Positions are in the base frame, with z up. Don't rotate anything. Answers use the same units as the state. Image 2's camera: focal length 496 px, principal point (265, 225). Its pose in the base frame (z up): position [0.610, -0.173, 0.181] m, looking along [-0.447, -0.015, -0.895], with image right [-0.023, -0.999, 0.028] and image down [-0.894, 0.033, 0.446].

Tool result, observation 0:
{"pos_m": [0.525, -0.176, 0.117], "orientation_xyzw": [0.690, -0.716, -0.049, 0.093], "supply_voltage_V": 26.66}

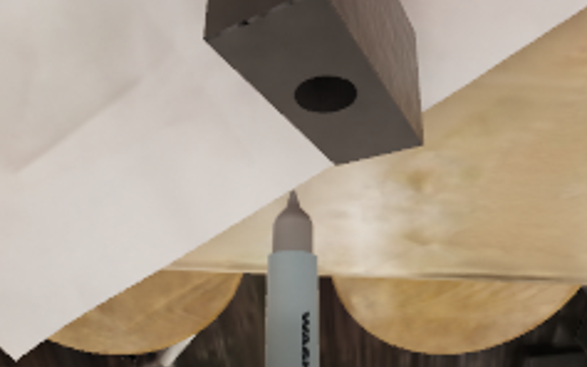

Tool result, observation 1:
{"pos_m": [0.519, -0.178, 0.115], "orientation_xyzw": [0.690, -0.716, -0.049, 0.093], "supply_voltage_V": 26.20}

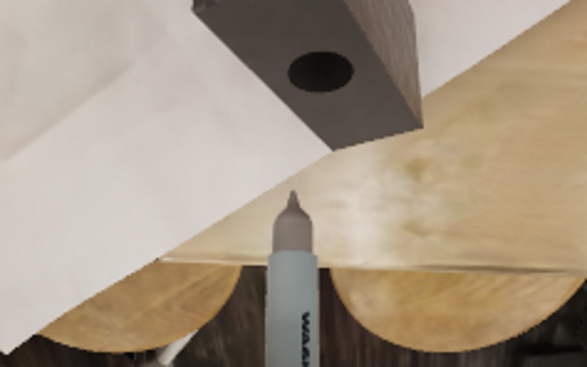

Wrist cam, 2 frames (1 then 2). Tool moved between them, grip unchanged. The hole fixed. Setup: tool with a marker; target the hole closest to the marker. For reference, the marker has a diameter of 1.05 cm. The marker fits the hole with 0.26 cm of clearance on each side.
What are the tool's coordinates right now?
[0.519, -0.178, 0.115]
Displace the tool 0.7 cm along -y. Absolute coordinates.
[0.519, -0.185, 0.115]
